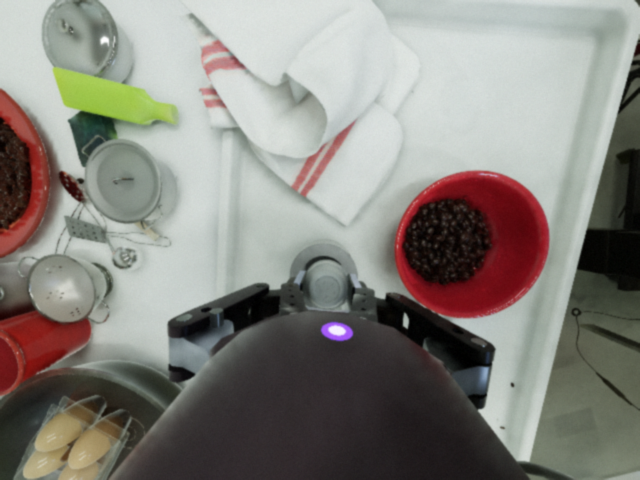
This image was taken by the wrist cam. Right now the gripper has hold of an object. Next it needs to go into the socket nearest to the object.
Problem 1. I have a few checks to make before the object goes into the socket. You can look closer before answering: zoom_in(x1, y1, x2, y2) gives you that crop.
zoom_in(270, 220, 410, 360)
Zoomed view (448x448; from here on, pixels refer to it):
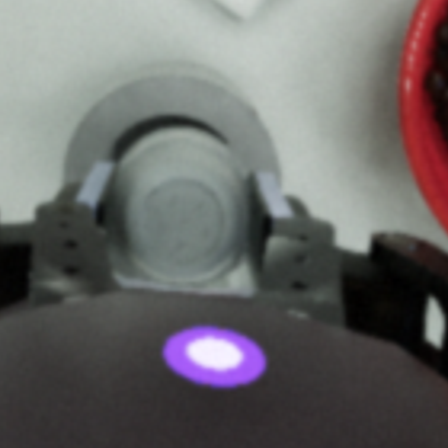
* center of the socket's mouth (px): (170, 184)
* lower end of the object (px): (180, 196)
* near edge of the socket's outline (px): (176, 115)
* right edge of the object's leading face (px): (249, 202)
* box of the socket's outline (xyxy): [101, 115, 241, 251]
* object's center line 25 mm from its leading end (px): (180, 203)
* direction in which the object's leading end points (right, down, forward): [0.03, 0.12, 0.99]
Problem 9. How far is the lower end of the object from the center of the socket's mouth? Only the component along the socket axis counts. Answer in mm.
Can't tell exactly at this size: roughly 0 to 17 mm. A closer look would help.
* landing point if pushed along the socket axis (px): (180, 186)
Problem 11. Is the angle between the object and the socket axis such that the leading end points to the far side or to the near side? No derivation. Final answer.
far side
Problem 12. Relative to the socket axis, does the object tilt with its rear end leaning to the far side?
no
